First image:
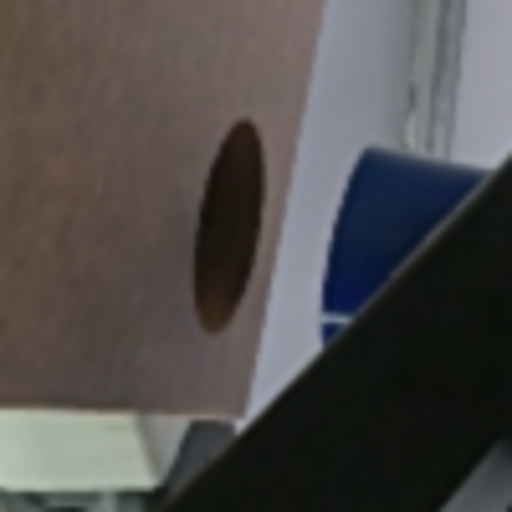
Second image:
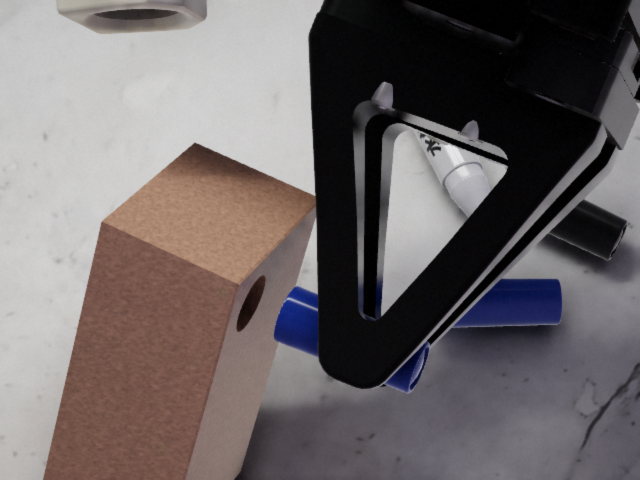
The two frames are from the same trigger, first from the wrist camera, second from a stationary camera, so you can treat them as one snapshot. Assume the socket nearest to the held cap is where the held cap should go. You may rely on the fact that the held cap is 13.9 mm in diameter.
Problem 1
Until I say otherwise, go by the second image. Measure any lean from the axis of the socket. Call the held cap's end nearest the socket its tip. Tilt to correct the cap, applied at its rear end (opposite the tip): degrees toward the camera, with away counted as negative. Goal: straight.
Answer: -2°
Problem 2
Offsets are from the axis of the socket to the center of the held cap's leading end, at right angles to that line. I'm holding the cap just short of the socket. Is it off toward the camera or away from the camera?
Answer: It's off away from the camera.
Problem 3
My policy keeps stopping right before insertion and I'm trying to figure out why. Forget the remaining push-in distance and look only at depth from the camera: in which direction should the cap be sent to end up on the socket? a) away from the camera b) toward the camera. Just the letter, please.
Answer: b
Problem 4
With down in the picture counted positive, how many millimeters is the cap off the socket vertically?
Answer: -1.4 mm
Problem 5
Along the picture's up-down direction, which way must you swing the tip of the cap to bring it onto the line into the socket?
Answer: Upward
